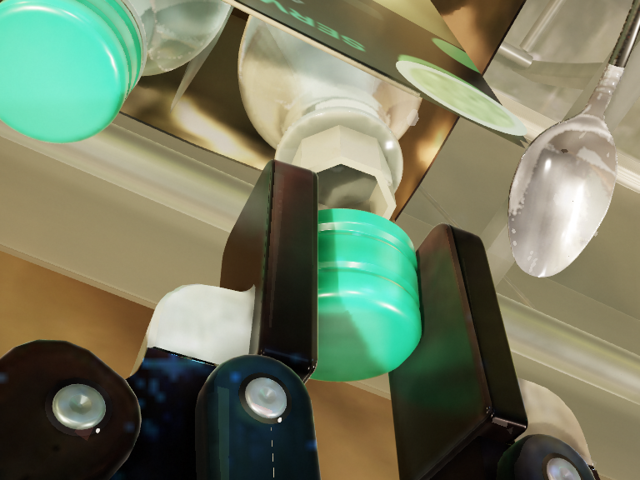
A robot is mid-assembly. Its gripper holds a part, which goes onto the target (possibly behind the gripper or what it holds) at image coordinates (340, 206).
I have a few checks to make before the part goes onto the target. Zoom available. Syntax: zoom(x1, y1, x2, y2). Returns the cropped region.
zoom(180, 70, 530, 420)
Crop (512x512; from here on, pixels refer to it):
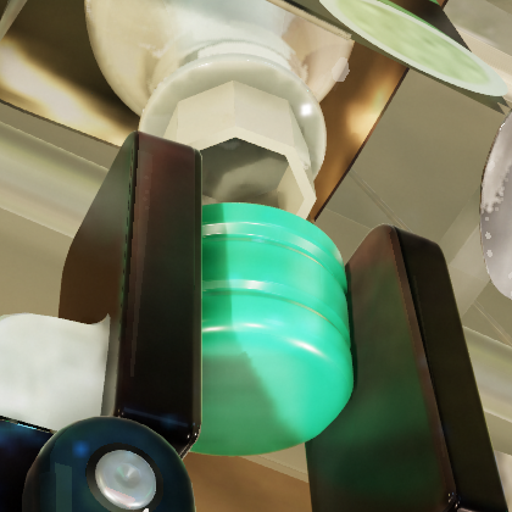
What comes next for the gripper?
Tilt the part's tail end 3 degrees to the right and 17 degrees nearer to the camera, pivoting on its leading end. Then push it straight on.
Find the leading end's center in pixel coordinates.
x=232, y=273
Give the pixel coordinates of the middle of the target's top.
x=234, y=199
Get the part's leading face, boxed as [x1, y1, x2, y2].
[120, 198, 344, 338]
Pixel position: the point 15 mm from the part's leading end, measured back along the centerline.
x=230, y=385
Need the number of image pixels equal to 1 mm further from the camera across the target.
6.9
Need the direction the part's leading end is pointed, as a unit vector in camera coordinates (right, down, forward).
[0.03, -0.76, 0.65]
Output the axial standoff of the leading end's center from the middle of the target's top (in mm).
16 mm
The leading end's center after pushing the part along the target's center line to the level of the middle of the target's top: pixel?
x=229, y=201
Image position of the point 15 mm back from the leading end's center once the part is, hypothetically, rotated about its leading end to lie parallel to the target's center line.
x=236, y=355
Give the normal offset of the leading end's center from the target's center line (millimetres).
1 mm
